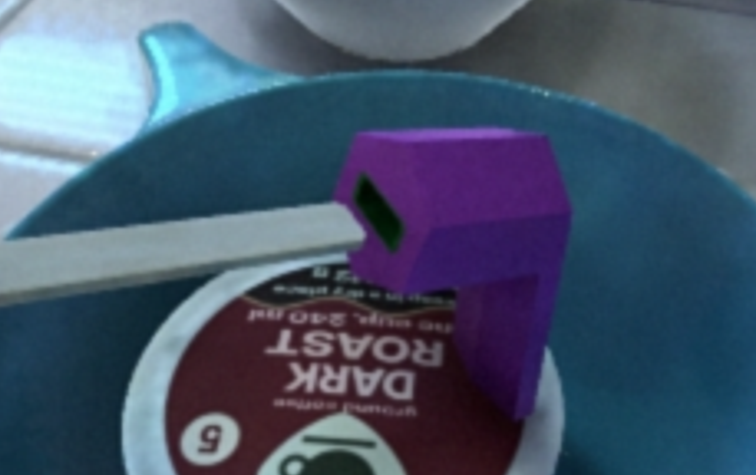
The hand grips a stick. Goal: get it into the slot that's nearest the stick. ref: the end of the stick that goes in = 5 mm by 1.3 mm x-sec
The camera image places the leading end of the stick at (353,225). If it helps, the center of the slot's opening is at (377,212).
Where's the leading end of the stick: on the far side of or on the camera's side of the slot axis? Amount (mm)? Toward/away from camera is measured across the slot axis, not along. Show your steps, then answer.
Leading end at (353,225), slot at (377,212)
Gap along the axis ≈ 4.9 mm
Pushed straight in, it lands at (403,220)
Its miss has a component of 24.7 px towards the camera
Scale that way ≈ 6.73 px/mm
Offset = 24.7 / 6.73 = 3.7 mm
Final answer: 3.7 mm to the camera's side

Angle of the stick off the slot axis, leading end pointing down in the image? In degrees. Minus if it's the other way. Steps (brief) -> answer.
Leading end at (353,225)
20 mm back along its center line: (102,257)
If it were straight, that would be at (101,252)
The difference has a component of 5.4 px down in the image
At about 14.94 px/mm, that's 5.4 / 14.94 = 0.4 mm
Its tail end leans asin(0.4 / 20) = 1° that way, so its leading end points up in the image
Final answer: -1
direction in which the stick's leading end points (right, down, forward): [0.77, -0.08, 0.63]
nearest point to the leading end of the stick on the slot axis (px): (328,217)
